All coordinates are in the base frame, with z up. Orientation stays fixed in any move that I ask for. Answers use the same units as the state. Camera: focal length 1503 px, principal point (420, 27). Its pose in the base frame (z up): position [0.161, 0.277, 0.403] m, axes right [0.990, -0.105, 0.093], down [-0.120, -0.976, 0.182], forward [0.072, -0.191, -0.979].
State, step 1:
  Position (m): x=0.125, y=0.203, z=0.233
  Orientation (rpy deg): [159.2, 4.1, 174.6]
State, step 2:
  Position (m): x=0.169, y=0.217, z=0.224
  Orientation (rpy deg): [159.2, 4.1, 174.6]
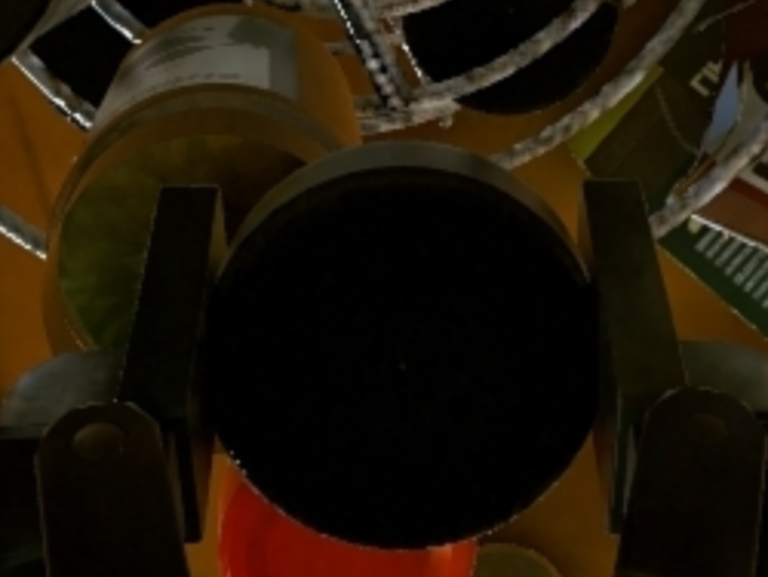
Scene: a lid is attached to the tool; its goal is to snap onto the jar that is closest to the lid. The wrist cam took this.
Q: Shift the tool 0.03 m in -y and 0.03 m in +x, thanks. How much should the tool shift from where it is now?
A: x=0.030, y=-0.030, z=0.000
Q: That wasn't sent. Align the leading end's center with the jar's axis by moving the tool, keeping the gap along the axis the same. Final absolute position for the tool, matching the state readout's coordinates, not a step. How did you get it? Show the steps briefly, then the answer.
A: Now at x=0.169, y=0.217, z=0.224
Move by x=-0.022, y=0.005, z=0.000
x: 0.169 - 0.022 = 0.147
y: 0.217 + 0.005 = 0.222
z: 0.224 + 0.000 = 0.224
Answer: x=0.147, y=0.222, z=0.224
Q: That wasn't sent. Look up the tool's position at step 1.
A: x=0.125, y=0.203, z=0.233
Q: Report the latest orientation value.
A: [159.2, 4.1, 174.6]
